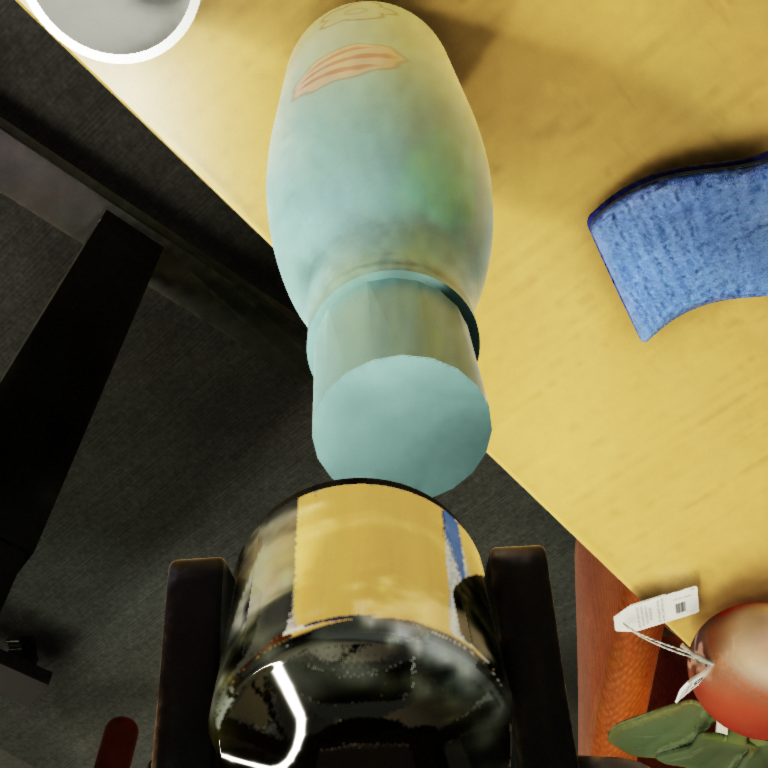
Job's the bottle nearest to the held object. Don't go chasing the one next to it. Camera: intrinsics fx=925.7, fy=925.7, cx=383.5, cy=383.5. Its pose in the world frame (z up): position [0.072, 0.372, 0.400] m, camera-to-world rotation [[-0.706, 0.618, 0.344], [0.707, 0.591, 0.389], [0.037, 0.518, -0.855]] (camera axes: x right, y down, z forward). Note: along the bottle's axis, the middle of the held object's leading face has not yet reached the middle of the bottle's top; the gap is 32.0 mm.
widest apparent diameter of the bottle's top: 179 px
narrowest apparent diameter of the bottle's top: 148 px
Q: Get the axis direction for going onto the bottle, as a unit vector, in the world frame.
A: [0.00, 0.00, -1.00]
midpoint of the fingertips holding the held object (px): [361, 569]
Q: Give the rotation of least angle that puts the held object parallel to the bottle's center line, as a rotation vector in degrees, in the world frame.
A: [-3, 5, 0]
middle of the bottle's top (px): [402, 433]
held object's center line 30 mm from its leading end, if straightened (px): [362, 751]
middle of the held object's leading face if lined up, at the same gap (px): [414, 555]
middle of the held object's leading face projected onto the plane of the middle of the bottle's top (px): [356, 456]
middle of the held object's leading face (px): [358, 580]
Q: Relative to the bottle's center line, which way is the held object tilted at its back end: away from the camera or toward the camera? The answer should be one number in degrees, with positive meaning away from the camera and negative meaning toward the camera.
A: -6
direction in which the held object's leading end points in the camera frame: [-0.06, -0.42, 0.90]
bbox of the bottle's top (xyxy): [312, 355, 491, 504]
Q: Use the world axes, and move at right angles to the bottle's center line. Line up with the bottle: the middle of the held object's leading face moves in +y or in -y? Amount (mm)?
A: +y, 3 mm
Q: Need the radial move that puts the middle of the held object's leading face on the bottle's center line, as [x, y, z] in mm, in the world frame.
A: [-9.2, 2.5, 0.0]
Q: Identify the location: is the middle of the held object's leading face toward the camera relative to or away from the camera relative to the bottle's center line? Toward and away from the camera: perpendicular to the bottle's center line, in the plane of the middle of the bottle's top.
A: away
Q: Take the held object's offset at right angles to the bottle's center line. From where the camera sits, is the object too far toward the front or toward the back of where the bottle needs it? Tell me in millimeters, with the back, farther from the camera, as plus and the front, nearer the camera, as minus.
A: +4 mm
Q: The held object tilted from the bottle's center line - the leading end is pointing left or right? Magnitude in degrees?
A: left, 1°
